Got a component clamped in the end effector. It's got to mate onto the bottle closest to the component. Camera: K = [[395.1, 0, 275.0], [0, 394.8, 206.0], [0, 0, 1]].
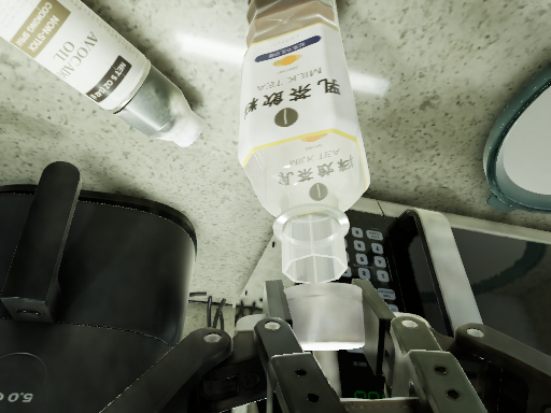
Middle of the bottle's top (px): (314, 270)
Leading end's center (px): (321, 289)
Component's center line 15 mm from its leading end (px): (323, 328)
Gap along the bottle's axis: 7 mm
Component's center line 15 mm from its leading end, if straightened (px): (324, 326)
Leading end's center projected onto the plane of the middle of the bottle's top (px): (319, 273)
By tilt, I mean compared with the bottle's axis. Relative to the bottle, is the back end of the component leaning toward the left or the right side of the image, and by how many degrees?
Toward the left side, 2 degrees
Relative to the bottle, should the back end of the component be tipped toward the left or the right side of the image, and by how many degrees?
Toward the right side, 2 degrees
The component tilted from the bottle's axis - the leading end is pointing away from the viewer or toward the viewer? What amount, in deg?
15° toward
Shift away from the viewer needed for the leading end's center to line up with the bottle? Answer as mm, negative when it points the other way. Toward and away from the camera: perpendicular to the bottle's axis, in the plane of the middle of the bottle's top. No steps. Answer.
-3
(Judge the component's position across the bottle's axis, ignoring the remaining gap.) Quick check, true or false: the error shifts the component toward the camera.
False
